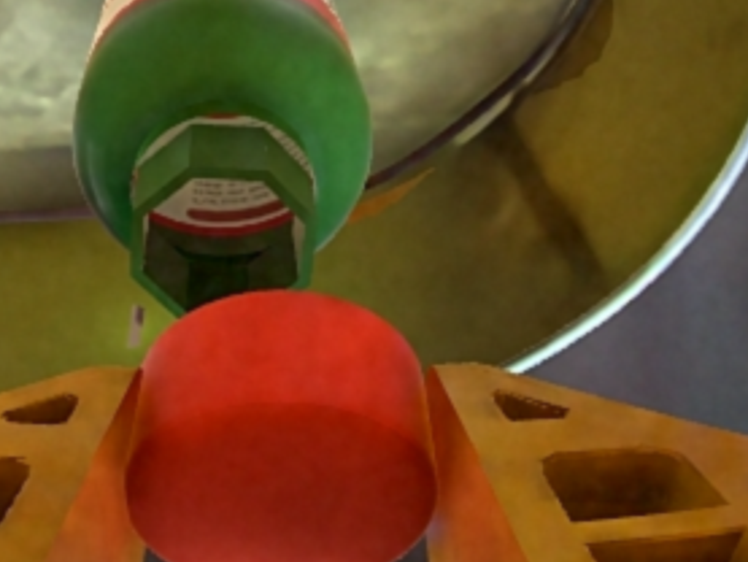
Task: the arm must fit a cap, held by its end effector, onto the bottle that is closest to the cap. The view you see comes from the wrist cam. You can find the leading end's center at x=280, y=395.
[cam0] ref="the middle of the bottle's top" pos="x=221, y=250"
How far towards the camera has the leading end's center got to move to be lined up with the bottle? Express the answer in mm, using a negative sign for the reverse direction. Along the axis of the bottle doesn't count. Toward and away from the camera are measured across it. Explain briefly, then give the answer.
Leading end at x=280, y=395, bottle at x=221, y=250
Gap along the axis ≈ 21.8 mm
Pushed straight on, it lands at x=269, y=271
Its miss has a component of 23.8 px farther from the camera
Scale that way ≈ 7.41 px/mm
Offset = 23.8 / 7.41 = 3.2 mm
So: 3.2
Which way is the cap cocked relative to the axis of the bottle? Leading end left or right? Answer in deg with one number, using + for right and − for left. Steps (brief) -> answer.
Leading end at x=280, y=395
10 mm back along its center line: x=280, y=473
If it were straight, that would be at x=287, y=466
The difference has a component of 7.2 px left
At about 11.34 px/mm, that's 7.2 / 11.34 = 0.6 mm
Its back end leans asin(0.6 / 10) = 3° that way, so its leading end points right
So: 3
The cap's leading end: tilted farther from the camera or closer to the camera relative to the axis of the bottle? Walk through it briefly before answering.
If it were straight, the cap would be seen about 40° from end-on
It's seen about 45° from end-on
Its back end leans 45 - 40 = 5° farther from the camera, so its leading end points closer to the camera
So: Closer
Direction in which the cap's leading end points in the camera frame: [0.03, -0.44, 0.90]
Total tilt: 6°
